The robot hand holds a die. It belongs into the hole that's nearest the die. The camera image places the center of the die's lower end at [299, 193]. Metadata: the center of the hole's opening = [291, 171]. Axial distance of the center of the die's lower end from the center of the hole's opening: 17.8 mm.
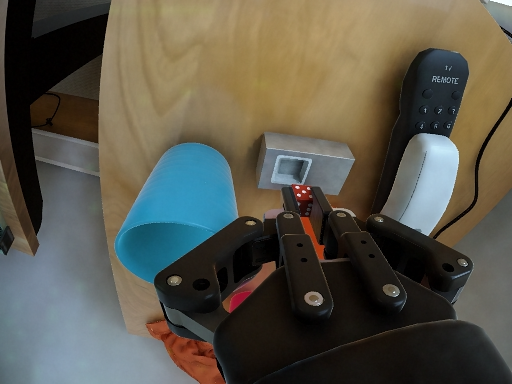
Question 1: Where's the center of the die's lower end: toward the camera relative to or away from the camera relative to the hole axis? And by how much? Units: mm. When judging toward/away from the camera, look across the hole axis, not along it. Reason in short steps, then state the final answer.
Leading end at [299, 193], hole at [291, 171]
Gap along the axis ≈ 17.8 mm
Pushed straight in, it lands at [295, 176]
Its miss has a component of 5.8 px away from the camera
Scale that way ≈ 1.06 px/mm
Offset = 5.8 / 1.06 = 5.5 mm
Answer: away, 5.5 mm
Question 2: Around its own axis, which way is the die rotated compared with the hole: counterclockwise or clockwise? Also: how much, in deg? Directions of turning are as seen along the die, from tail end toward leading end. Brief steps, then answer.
Across its leading end, its midline runs from [288, 192] to [310, 194]
Matched to the hole, that would run from [288, 191] to [310, 194]
So it's rolled about 2° counterclockwise
Answer: counterclockwise, 2°
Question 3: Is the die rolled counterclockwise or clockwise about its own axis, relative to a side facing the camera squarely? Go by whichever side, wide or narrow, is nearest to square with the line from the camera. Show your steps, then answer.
Across its leading end, its midline runs from [288, 192] to [310, 194]
Square to the camera, that would run from [288, 195] to [311, 191]
So it's rolled about 22° clockwise
Answer: clockwise
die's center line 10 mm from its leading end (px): [301, 203]
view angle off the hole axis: 40°
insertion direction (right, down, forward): [-0.05, -0.69, 0.72]
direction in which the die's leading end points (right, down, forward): [0.00, -0.64, 0.77]
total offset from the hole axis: 5.9 mm
